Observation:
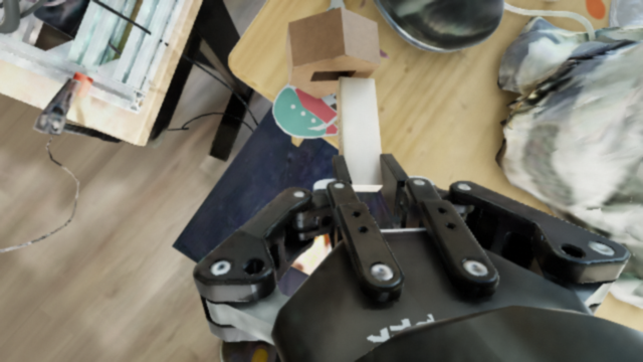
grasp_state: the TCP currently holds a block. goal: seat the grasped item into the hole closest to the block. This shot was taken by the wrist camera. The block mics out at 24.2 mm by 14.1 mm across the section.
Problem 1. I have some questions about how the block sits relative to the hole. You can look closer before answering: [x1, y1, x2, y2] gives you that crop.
[260, 30, 430, 200]
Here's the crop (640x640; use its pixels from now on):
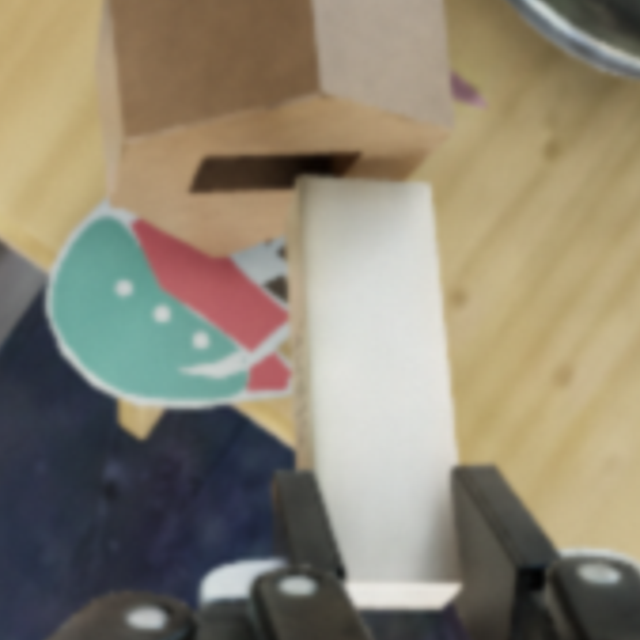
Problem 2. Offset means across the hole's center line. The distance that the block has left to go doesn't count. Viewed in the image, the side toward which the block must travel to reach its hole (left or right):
Left
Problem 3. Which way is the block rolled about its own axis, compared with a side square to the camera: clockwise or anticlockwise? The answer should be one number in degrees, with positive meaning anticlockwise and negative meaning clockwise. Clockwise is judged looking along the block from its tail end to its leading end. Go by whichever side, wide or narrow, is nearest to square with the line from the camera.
-16.2
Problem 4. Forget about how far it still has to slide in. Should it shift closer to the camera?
Yes
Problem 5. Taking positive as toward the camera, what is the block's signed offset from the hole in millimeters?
-4.3 mm
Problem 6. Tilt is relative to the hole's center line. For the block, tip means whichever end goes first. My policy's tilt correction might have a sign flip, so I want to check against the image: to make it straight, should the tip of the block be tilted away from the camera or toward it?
The tip should be tilted toward the camera.
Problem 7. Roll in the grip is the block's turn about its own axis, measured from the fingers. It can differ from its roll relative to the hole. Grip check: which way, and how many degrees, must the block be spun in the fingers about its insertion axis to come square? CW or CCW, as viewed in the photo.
CCW 6.2°
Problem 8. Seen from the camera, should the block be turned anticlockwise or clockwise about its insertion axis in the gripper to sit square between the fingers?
Anticlockwise
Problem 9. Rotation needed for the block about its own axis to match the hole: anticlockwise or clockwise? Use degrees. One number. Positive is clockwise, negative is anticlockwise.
2.3
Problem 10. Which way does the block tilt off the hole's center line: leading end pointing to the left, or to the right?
right
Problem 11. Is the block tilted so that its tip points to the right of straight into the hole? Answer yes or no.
yes
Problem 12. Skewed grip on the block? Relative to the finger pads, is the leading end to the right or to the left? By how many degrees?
1.4° right
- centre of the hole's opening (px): [272, 173]
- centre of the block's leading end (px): [355, 203]
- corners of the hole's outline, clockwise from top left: [202, 156], [363, 151], [333, 188], [186, 193]
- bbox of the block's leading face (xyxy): [283, 173, 431, 230]
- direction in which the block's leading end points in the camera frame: [-0.02, -0.95, 0.31]
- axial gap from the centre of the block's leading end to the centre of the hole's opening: 6.0 mm
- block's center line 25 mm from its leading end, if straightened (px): [368, 340]
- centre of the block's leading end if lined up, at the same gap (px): [275, 206]
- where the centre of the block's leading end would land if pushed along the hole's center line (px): [352, 170]
